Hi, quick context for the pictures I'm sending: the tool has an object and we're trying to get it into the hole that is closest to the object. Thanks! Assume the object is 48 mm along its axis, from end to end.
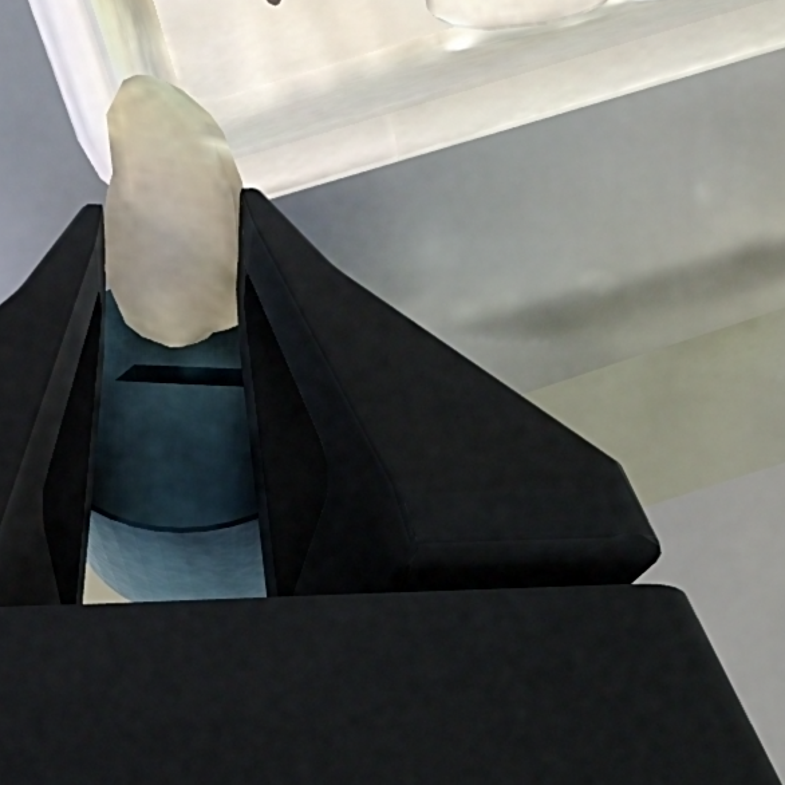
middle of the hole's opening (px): [191, 375]
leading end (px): [185, 345]
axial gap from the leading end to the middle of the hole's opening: 2 mm
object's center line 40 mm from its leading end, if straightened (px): [159, 165]
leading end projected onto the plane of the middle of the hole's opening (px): [186, 354]
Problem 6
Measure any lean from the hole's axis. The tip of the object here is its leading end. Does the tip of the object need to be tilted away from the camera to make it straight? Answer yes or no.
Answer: yes
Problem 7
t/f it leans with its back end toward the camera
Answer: false
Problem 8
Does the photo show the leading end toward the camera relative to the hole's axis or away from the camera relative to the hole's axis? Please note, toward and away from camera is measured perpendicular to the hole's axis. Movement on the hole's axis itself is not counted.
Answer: away
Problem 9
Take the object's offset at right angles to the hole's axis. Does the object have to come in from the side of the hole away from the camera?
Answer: Yes
